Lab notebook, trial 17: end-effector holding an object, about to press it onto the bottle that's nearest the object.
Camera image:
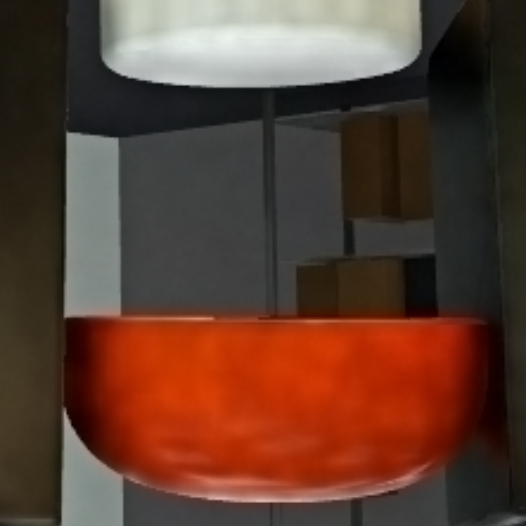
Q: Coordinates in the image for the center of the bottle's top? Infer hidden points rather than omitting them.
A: (261, 65)
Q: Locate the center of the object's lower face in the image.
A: (273, 317)
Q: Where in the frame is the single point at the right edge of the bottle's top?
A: (423, 61)
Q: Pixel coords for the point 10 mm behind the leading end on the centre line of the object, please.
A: (273, 464)
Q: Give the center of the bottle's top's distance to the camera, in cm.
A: 12.5 cm
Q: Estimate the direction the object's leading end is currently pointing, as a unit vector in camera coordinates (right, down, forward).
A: [0.00, -0.99, 0.10]
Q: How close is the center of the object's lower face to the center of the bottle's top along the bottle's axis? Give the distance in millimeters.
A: 17.2 mm
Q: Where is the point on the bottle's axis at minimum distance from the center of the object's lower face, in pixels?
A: (267, 316)
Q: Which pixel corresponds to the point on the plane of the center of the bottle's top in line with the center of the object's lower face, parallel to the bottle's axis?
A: (268, 71)
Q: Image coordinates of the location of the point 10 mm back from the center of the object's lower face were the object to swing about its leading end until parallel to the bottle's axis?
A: (277, 464)
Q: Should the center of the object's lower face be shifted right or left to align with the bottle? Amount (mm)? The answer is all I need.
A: 0.4 mm left
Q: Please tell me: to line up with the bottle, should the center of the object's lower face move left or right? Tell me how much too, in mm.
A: 0.4 mm left
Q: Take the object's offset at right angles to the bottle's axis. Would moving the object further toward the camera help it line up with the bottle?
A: Yes
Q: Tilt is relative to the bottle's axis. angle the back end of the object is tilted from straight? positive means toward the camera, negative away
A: -2°
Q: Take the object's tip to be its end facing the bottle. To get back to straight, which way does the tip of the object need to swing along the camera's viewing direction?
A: Away from the camera
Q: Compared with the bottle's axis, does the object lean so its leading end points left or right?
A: right
